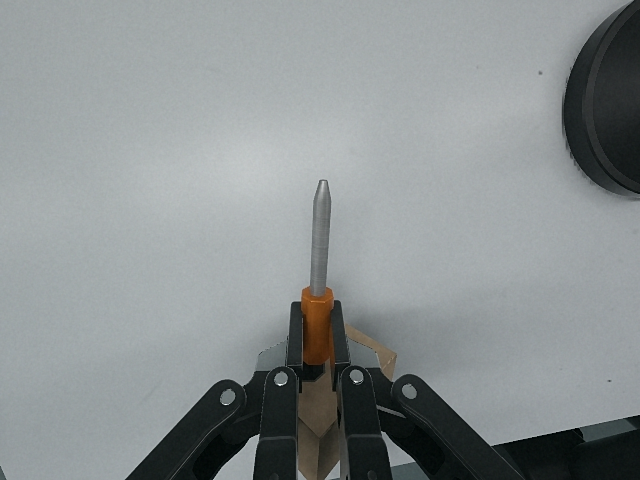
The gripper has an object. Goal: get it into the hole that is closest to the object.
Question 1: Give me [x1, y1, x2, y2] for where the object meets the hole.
[250, 250, 410, 410]
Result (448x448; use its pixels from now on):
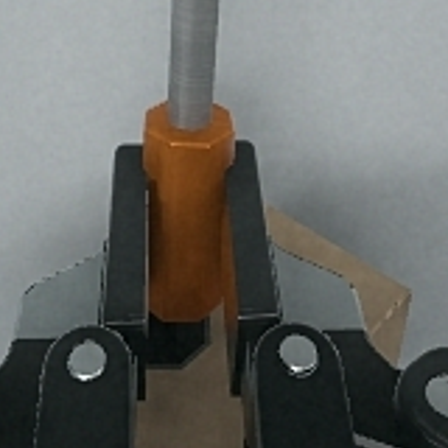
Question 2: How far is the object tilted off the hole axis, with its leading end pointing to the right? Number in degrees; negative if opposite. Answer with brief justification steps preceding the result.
Leading end at x=180, y=293
50 mm back along its center line: x=192, y=67
If it were straight, that would be at x=192, y=68
The difference has a component of 0.2 px to the left
At about 5.79 px/mm, that's 0.2 / 5.79 = 0.0 mm
Its back end leans asin(0.0 / 50) = 0° that way
=> 0
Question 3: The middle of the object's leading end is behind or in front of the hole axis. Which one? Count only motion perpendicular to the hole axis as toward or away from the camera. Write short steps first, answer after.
Leading end at x=180, y=293, hole at x=160, y=326
Gap along the axis ≈ 4.9 mm
Pushed straight in, it lands at x=179, y=312
Its miss has a component of 14.5 px away from the viewer
Scale that way ≈ 4.06 px/mm
Offset = 14.5 / 4.06 = 3.6 mm
=> behind
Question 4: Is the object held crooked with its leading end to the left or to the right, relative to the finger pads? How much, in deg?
left, 2 degrees
